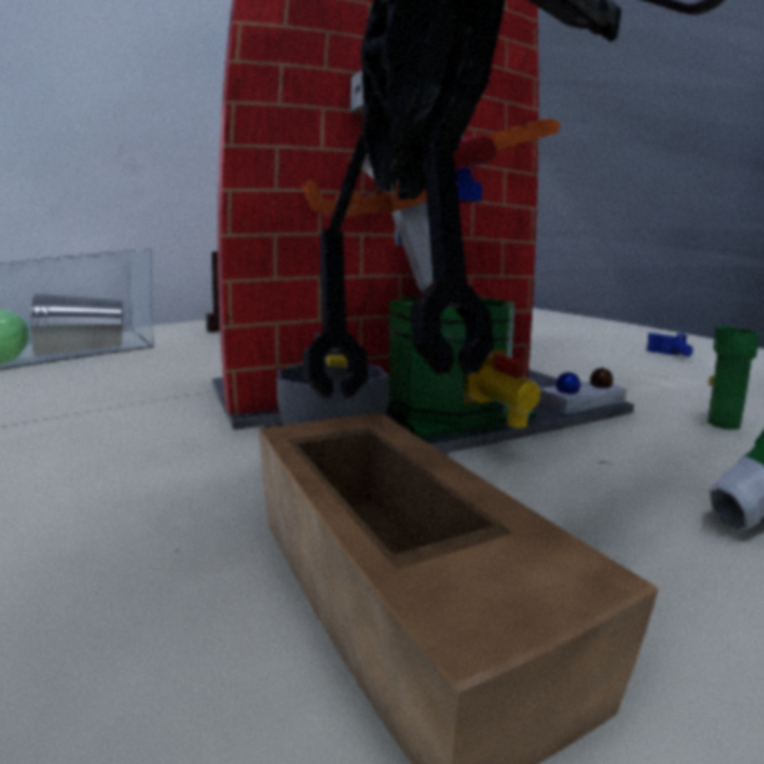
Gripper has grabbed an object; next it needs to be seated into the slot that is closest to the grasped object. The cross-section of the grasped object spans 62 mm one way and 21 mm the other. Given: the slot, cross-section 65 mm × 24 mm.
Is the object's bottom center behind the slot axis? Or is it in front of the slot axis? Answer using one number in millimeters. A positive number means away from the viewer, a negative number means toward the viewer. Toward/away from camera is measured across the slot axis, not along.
15.5
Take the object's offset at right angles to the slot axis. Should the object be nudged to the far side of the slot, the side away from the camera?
No
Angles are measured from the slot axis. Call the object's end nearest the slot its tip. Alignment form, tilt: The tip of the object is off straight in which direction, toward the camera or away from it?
The tip is off straight by 20° toward the camera.
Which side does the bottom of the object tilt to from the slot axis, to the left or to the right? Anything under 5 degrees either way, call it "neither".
neither
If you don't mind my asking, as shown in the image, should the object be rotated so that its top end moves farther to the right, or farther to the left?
Its top end should move 4° farther to the right.
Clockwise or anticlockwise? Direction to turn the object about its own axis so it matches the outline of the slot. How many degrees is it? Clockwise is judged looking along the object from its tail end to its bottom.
8 degrees clockwise
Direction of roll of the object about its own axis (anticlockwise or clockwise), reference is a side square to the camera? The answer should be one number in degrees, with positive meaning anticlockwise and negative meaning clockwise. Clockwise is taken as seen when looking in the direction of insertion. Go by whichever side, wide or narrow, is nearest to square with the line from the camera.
33
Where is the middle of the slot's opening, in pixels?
x=378, y=479
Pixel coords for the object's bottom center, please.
x=387, y=388
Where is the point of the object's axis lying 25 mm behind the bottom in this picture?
x=382, y=298
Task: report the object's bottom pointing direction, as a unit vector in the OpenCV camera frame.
[0.07, 0.99, -0.09]
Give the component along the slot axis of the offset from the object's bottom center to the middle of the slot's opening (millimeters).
19.6
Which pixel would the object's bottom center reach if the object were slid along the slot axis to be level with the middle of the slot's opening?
x=387, y=455
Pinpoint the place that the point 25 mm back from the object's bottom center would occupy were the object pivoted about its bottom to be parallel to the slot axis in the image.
x=388, y=295
